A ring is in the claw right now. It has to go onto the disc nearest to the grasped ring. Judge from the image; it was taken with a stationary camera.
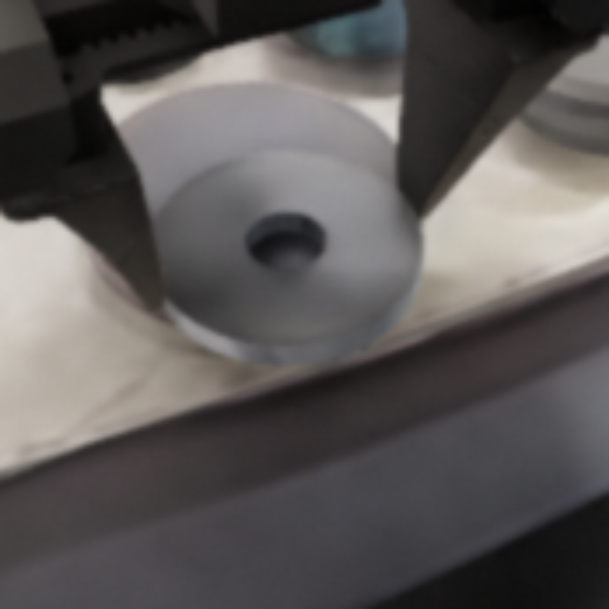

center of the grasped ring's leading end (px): [286, 259]
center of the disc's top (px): [245, 184]
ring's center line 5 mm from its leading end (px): [286, 246]
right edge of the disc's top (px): [413, 181]
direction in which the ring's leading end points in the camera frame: [0.03, 0.76, 0.65]
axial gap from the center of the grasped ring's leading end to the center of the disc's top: 1.7 mm
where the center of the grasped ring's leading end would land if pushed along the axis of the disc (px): [286, 263]
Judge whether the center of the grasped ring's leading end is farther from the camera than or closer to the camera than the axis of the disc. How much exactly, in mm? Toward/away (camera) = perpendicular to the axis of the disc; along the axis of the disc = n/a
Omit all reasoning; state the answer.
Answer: closer, 32.5 mm
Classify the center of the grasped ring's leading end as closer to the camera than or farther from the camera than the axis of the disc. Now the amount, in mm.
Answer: closer, 32.5 mm
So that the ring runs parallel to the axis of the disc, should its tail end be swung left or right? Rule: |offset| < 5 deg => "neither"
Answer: neither
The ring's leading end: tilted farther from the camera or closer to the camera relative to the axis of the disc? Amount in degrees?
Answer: closer, 1 deg
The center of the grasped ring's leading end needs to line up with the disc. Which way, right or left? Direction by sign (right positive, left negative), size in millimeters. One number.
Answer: -11.5
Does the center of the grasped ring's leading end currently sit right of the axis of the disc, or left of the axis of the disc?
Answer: right
